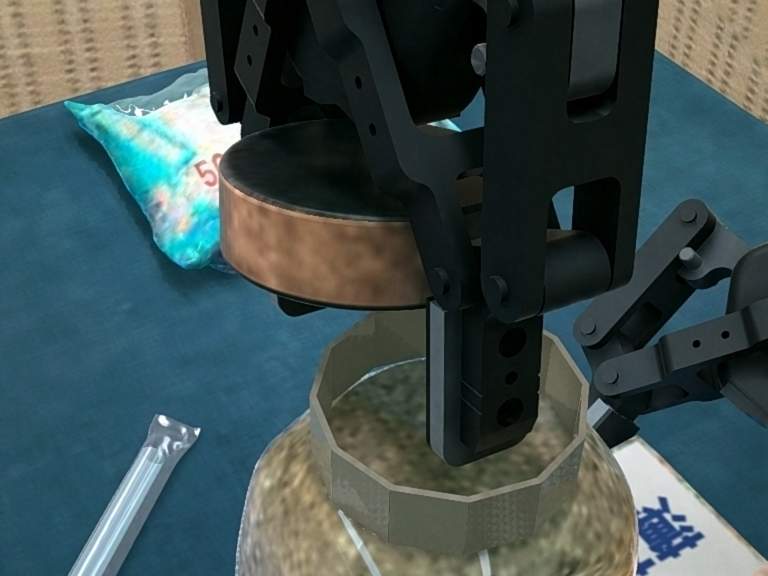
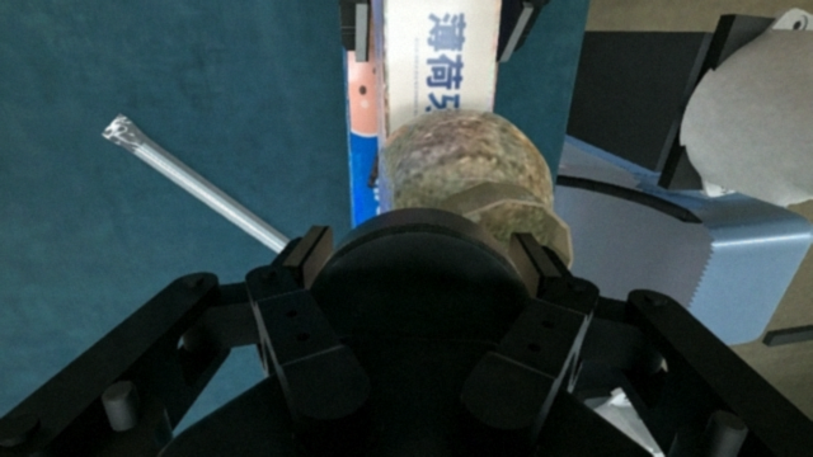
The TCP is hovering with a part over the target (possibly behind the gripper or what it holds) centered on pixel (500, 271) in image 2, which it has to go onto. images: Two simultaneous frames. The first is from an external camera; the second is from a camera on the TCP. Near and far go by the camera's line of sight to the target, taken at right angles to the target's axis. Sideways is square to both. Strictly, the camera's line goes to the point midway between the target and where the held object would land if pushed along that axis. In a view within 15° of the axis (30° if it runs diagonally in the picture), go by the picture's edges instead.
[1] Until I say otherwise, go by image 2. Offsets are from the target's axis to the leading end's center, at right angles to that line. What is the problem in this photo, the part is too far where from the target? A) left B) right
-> A
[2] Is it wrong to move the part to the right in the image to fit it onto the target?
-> No
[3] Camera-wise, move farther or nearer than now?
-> Farther
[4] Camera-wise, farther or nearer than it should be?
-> Nearer
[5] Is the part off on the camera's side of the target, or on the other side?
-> the camera's side
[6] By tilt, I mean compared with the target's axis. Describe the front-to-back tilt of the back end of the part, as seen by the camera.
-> Leaning toward the camera
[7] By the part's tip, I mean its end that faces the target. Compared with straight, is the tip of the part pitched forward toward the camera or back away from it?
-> The tip is pitched back away from the camera.
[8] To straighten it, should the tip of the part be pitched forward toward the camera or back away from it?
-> The tip should be pitched forward toward the camera.
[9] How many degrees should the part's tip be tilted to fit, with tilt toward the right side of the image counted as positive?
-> -7°
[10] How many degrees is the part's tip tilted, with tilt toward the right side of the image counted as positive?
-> 7°
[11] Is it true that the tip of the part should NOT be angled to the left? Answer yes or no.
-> no
